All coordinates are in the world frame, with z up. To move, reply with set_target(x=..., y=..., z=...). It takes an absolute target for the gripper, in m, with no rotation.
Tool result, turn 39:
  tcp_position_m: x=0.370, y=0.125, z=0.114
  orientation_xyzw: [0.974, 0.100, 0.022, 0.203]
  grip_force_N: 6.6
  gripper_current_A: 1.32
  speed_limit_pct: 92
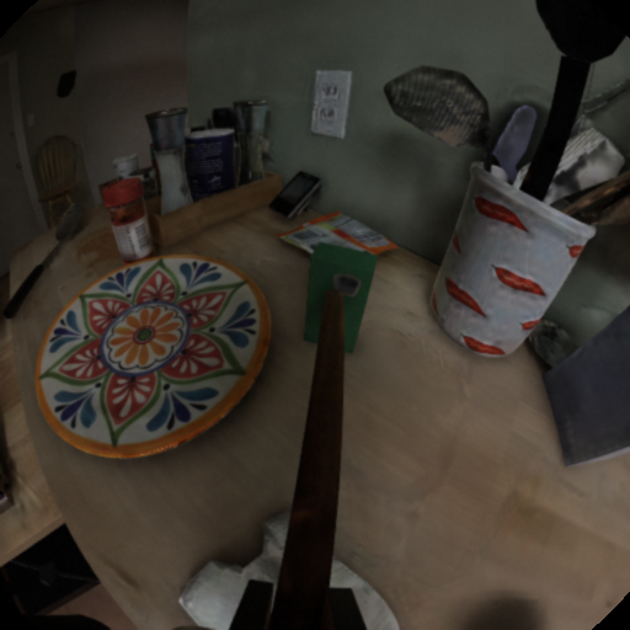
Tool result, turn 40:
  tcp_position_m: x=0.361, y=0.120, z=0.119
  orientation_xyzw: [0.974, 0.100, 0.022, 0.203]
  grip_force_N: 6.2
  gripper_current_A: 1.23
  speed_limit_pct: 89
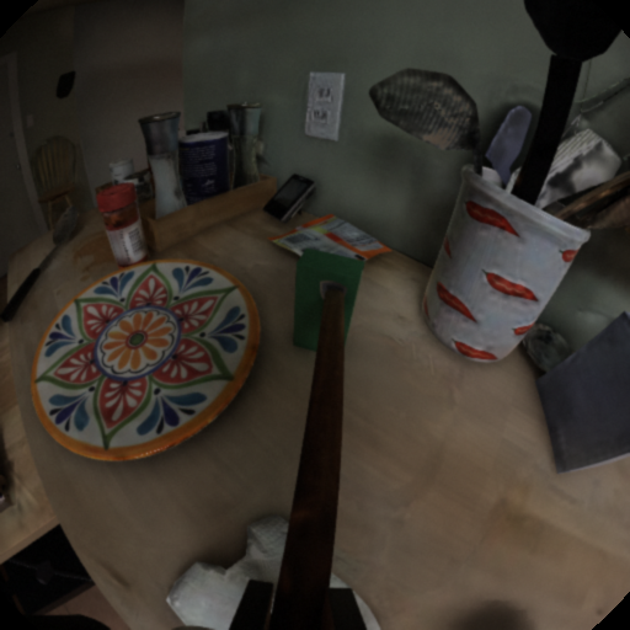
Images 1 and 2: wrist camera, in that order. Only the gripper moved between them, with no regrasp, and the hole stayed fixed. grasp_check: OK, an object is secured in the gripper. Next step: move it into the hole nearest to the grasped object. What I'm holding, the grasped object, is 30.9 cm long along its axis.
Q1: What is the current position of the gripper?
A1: x=0.361, y=0.120, z=0.119

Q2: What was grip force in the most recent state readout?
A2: 6.2 N

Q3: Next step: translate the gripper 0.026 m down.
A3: set_target(x=0.361, y=0.120, z=0.093)
